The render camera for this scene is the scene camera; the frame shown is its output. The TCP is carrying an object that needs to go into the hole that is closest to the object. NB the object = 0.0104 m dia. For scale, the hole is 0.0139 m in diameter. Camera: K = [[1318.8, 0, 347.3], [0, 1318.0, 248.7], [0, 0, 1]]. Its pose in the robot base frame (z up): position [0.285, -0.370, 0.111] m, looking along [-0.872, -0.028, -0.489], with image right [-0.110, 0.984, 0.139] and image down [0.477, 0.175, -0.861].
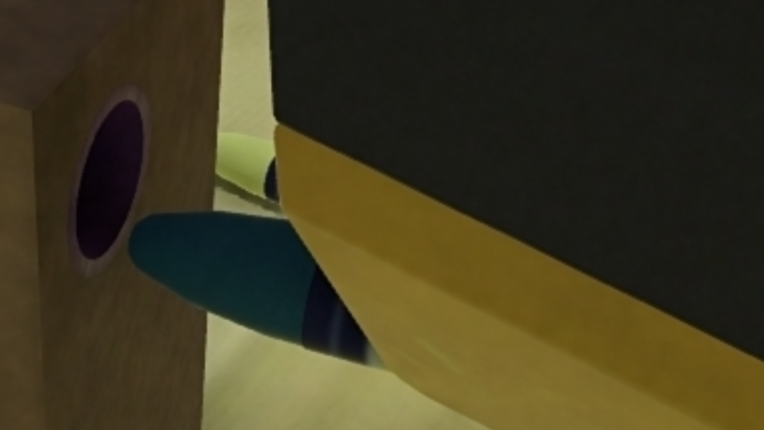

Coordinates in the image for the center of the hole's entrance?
(111, 180)

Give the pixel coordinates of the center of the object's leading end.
(135, 238)

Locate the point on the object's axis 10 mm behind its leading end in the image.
(244, 268)

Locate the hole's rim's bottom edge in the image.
(90, 260)

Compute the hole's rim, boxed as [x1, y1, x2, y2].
[75, 100, 143, 260]

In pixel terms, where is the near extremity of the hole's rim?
(82, 171)

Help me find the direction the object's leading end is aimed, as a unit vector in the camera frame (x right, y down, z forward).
[-0.95, -0.25, 0.18]

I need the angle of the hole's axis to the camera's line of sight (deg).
70

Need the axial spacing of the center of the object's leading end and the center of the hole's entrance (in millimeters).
2.7

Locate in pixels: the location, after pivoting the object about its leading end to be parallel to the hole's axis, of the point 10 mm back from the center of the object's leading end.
(245, 267)

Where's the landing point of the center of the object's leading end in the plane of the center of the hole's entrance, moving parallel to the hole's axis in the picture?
(106, 231)

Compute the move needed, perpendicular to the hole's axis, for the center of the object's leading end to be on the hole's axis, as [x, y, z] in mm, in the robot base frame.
[-0.4, 0.1, 4.8]

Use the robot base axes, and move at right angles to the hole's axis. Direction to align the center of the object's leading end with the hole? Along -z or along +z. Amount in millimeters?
4.8 mm +z

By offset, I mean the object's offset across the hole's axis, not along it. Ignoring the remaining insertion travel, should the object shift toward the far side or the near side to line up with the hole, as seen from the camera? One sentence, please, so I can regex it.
It should shift toward the near side.

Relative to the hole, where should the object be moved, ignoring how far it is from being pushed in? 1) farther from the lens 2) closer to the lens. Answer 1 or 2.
2

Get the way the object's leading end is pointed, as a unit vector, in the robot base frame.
[-0.17, -0.99, 0.00]

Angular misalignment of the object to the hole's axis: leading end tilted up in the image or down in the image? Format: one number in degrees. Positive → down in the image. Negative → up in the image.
0

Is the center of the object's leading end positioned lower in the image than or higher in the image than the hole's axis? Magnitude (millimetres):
4.3 mm lower
